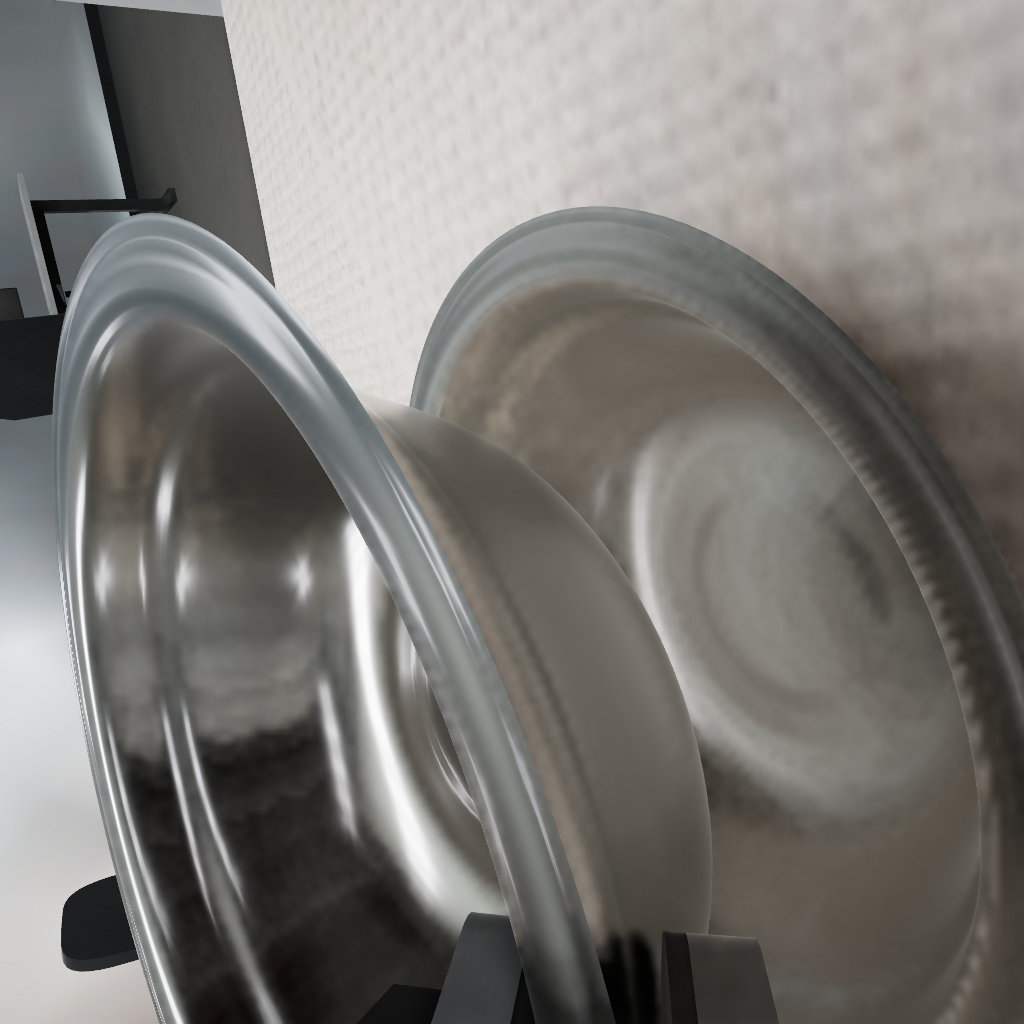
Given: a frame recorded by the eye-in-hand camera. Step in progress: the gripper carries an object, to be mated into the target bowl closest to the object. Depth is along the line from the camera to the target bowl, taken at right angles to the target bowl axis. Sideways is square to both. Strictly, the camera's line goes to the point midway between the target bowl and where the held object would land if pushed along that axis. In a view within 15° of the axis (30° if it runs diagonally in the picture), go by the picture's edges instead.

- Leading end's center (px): (498, 712)
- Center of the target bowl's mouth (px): (586, 671)
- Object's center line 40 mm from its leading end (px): (240, 822)
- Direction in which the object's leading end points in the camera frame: [0.75, -0.15, 0.64]
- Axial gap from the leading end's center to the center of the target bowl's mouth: 13.7 mm
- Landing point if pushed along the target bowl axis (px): (571, 683)
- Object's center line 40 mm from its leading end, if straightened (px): (228, 822)
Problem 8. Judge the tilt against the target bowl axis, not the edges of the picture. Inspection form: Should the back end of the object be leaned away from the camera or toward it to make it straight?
The back end should be leaned 11° away from the camera.
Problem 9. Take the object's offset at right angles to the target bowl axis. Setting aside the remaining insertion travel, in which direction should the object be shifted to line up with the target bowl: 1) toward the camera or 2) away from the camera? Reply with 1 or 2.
1
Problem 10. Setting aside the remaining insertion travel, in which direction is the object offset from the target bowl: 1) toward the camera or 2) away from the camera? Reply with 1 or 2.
2
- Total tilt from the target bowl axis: 11°
